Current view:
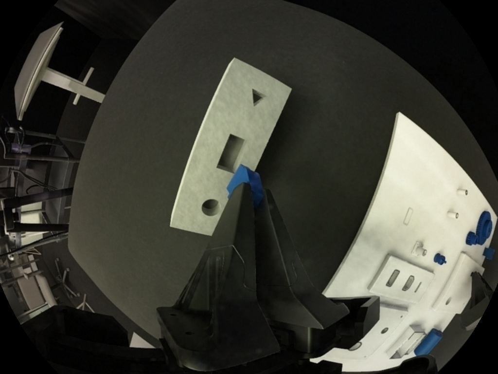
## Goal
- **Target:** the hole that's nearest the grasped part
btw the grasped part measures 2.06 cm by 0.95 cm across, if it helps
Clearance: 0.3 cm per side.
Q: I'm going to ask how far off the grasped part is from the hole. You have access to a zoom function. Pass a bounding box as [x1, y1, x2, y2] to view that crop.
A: [150, 110, 280, 240]
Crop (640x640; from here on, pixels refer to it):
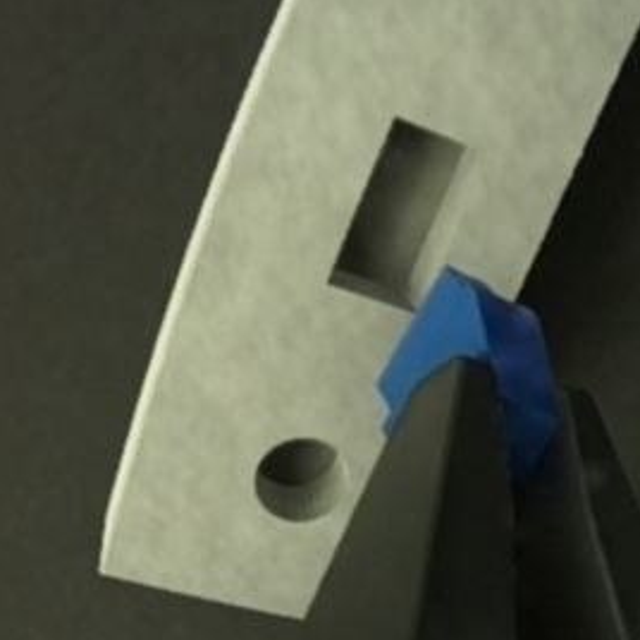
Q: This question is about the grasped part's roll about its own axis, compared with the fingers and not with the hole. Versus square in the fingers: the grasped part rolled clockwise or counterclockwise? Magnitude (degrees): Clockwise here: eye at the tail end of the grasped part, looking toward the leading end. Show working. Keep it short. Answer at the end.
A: Across its leading end, its midline runs from [396, 392] to [465, 274]
Square in the fingers, that would run from [401, 393] to [460, 272]
So it's rolled about 5° clockwise
So: 5° clockwise
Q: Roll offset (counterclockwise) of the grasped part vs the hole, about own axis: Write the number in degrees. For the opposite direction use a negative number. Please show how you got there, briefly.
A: Across its leading end, its midline runs from [396, 392] to [465, 274]
Matched to the hole, that would run from [402, 393] to [459, 271]
So it's rolled about 6° clockwise
So: -6
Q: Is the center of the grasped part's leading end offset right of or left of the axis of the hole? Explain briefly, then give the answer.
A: Leading end at [430, 334], hole at [407, 218]
Gap along the axis ≈ 23.4 mm
Pushed straight in, it lands at [394, 280]
Its miss has a component of 15.2 px left
Scale that way ≈ 6.6 px/mm
Offset = 15.2 / 6.6 = 2.3 mm
So: Left
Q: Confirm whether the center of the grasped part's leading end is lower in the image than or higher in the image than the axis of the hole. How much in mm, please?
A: 9.3 mm lower
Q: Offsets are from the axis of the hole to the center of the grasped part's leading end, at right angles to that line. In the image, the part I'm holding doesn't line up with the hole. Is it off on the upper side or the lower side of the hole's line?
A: lower
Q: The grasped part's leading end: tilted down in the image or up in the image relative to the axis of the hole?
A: Up
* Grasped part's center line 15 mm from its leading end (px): [472, 393]
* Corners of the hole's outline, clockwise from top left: [394, 116], [489, 154], [419, 315], [326, 283]
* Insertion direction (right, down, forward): [-0.29, -0.39, 0.88]
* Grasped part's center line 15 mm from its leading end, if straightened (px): [461, 380]
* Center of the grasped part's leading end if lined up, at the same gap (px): [446, 261]
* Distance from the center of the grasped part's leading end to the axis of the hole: 9.6 mm
